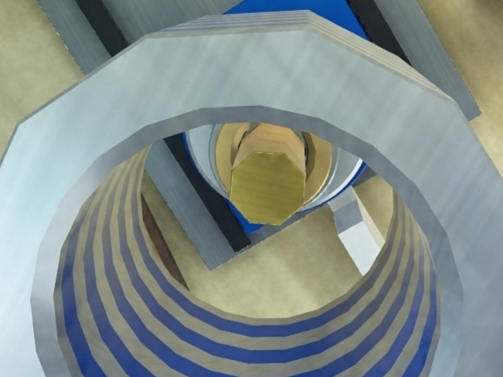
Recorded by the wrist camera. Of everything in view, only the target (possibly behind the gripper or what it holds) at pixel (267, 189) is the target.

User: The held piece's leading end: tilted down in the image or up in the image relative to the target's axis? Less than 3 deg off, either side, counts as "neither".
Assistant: neither
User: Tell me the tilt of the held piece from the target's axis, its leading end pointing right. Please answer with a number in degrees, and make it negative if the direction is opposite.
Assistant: 0.6
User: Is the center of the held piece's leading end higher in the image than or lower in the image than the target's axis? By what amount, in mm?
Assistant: higher, 3.9 mm
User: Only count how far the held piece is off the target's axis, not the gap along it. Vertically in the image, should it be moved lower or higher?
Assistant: Lower
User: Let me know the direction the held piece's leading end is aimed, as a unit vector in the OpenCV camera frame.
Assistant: [0.09, -0.23, 0.97]
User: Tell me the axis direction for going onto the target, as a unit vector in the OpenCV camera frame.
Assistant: [0.08, -0.21, 0.97]
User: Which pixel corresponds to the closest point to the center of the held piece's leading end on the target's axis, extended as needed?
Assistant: (262, 226)
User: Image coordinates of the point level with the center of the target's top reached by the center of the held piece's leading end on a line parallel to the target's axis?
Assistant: (270, 164)
